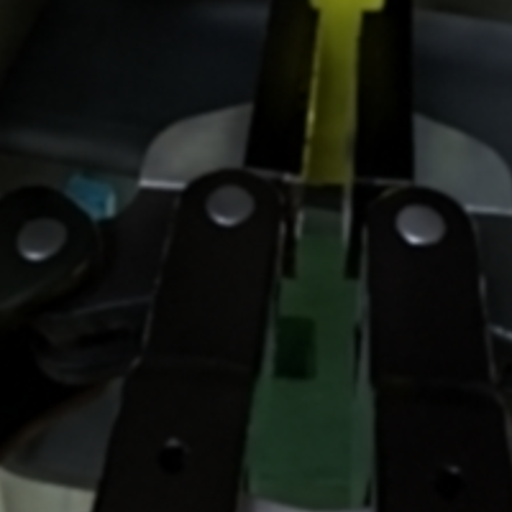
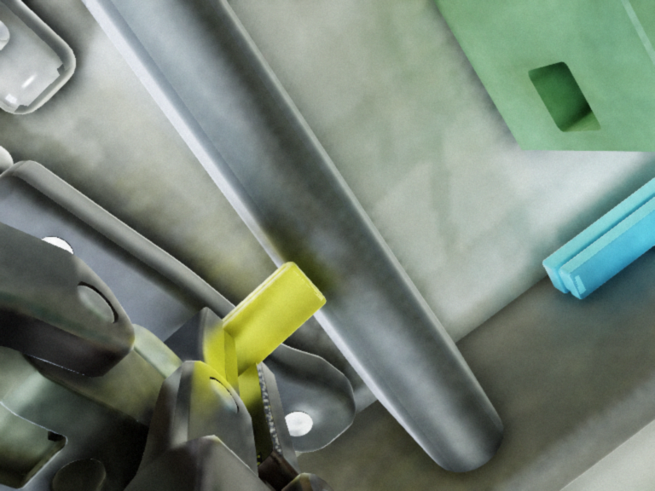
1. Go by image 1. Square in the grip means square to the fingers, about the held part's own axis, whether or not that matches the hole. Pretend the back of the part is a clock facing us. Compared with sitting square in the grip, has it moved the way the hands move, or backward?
It has moved backward, 7.5°.

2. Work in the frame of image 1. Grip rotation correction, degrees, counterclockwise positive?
-7.5°

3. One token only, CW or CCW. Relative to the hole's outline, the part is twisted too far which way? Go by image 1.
CCW

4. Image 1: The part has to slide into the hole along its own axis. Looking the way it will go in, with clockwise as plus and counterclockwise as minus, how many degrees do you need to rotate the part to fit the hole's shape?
+3.7°

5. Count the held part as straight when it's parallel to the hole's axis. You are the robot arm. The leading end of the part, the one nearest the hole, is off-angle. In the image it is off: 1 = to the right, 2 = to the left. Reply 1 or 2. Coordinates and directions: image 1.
1

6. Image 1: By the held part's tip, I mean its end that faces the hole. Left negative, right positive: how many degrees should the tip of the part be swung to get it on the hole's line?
-5.9°

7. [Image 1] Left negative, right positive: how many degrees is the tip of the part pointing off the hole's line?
5.9°

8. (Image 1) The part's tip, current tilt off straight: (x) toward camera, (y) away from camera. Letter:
y
